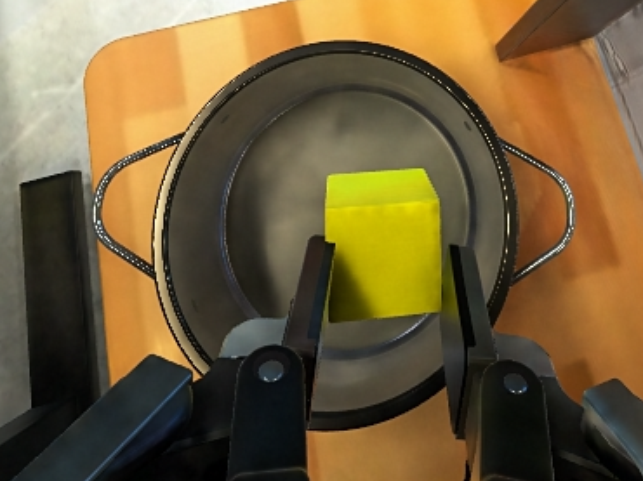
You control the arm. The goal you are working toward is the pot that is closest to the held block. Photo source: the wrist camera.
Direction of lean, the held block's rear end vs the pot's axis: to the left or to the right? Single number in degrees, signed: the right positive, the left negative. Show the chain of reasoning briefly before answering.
Leading end at x=377, y=218
20 mm back along its center line: x=382, y=246
If it were straight, that would be at x=377, y=220
The difference has a component of 5.8 px to the right
At about 3.72 px/mm, that's 5.8 / 3.72 = 1.6 mm
Its rear end leans asin(1.6 / 20) = 5° that way, so its leading end points to the left
Final answer: +5
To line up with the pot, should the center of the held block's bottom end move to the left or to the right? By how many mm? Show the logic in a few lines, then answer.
Leading end at x=377, y=218, pot at x=339, y=215
Gap along the axis ≈ 31.5 mm
Pushed straight in, it lands at x=378, y=214
Its miss has a component of 38.7 px to the right
Scale that way ≈ 2.82 px/mm
Offset = 38.7 / 2.82 = 13.7 mm
Final answer: Left, 13.7 mm
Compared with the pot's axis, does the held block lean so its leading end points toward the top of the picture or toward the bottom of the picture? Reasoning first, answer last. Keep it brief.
Leading end at x=377, y=218
20 mm back along its center line: x=382, y=246
If it were straight, that would be at x=377, y=220
The difference has a component of 25.5 px toward the bottom of the picture
At about 4.0 px/mm, that's 25.5 / 4.0 = 6.4 mm
Its rear end leans asin(6.4 / 20) = 19° that way, so its leading end points toward the top of the picture
Final answer: Up
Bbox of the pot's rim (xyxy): [165, 51, 506, 414]
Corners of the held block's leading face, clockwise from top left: x=327, y=174, x=423, y=167, x=426, y=260, x=330, y=269
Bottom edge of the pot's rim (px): x=330, y=415
